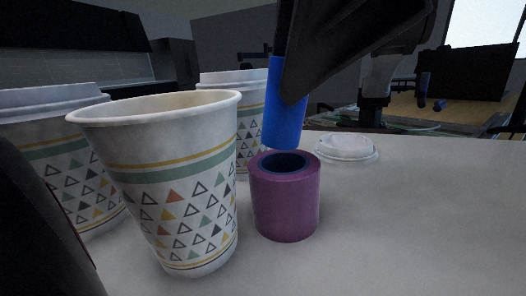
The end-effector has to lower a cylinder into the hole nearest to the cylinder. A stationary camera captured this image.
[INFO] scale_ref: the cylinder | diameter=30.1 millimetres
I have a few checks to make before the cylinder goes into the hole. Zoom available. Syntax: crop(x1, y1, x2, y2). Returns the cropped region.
crop(230, 80, 350, 200)
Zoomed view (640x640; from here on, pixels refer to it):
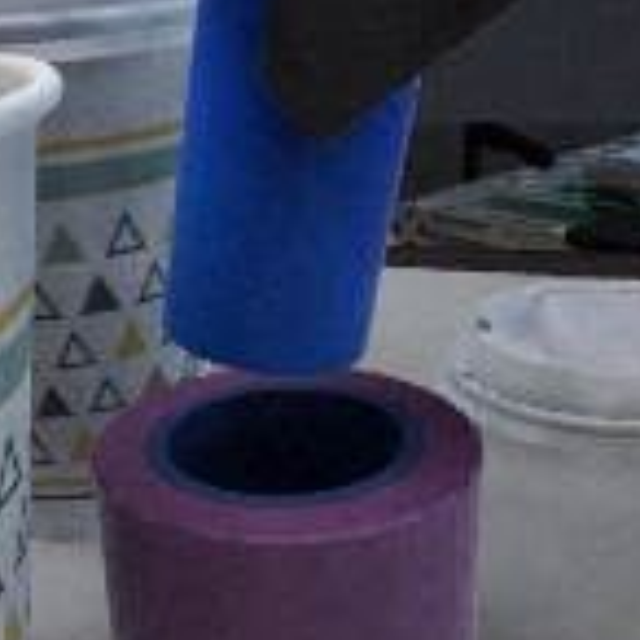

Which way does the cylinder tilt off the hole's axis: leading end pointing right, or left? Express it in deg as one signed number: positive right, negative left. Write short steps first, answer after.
Leading end at (263, 333)
20 mm back along its center line: (284, 199)
If it were straight, that would be at (257, 197)
The difference has a component of 26.9 px right
At about 7.33 px/mm, that's 26.9 / 7.33 = 3.7 mm
Its top leans asin(3.7 / 20) = 11° that way, so its leading end points left
So: -11

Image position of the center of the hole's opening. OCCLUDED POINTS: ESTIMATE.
(283, 437)

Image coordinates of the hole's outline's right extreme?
(404, 433)

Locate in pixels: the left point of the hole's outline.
(164, 441)

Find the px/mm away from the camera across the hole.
2.9

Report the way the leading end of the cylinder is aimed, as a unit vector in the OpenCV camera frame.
[-0.11, 0.90, 0.41]

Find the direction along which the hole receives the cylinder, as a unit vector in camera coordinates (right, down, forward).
[0.07, 0.92, 0.38]

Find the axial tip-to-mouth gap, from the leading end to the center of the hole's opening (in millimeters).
17.2 mm

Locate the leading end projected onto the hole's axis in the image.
(279, 330)

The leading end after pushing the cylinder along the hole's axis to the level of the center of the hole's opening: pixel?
(267, 440)
